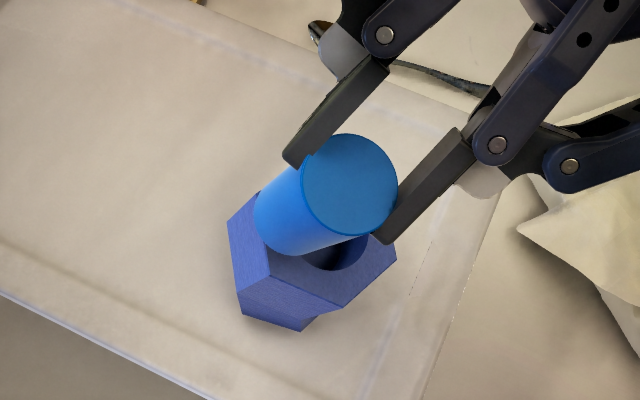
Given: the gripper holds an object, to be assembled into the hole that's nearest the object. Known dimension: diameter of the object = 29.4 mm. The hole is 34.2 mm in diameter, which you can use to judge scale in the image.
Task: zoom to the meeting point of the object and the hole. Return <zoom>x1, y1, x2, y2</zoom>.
<zoom>130, 80, 440, 390</zoom>
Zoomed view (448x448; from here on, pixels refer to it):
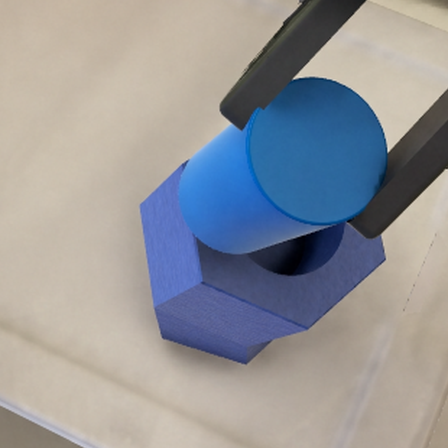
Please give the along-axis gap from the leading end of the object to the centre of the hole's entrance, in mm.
11 mm
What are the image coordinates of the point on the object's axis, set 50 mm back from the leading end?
(303, 158)
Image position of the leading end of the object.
(234, 196)
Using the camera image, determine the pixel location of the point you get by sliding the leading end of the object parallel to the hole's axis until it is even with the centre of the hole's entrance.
(220, 206)
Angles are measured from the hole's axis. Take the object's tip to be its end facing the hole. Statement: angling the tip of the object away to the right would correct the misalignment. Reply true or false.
false
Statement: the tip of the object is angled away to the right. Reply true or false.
true
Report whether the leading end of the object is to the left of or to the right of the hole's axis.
left
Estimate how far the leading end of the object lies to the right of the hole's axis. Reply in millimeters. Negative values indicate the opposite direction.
-19
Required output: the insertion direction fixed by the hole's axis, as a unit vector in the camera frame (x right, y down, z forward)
[-0.37, 0.26, 0.89]
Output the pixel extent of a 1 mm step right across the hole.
3.4
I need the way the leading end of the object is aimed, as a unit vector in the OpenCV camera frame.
[-0.32, 0.17, 0.93]
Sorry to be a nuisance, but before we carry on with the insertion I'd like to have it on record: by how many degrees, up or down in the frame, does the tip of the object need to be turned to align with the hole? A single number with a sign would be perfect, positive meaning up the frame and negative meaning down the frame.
-5.5°
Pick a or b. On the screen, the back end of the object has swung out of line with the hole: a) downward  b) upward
a
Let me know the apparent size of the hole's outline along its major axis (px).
126 px
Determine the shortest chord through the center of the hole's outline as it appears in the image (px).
113 px
